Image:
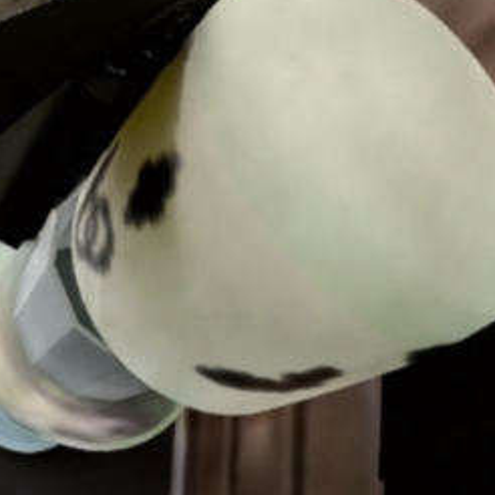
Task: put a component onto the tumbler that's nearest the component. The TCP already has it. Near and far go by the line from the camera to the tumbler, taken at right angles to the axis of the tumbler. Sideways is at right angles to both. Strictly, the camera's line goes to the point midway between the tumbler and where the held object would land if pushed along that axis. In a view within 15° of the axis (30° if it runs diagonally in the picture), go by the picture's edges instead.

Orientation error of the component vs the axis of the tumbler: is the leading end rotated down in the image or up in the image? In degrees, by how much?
0 degrees

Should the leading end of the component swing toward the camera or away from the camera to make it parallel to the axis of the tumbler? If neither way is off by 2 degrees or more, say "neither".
neither

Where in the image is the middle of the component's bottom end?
(223, 258)

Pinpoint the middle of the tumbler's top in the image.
(162, 262)

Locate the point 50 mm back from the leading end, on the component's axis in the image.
(405, 120)

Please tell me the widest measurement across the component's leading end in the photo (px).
305 px

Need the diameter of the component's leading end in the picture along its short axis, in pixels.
239 px

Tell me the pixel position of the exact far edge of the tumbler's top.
(228, 212)

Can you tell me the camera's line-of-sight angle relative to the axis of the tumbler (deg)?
34 degrees

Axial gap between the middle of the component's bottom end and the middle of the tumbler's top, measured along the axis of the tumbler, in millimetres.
23 mm

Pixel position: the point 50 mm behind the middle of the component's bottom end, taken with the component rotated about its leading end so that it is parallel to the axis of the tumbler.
(406, 122)

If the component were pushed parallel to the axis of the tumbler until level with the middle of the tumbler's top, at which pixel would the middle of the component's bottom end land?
(174, 293)

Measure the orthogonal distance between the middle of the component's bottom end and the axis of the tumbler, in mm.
9 mm
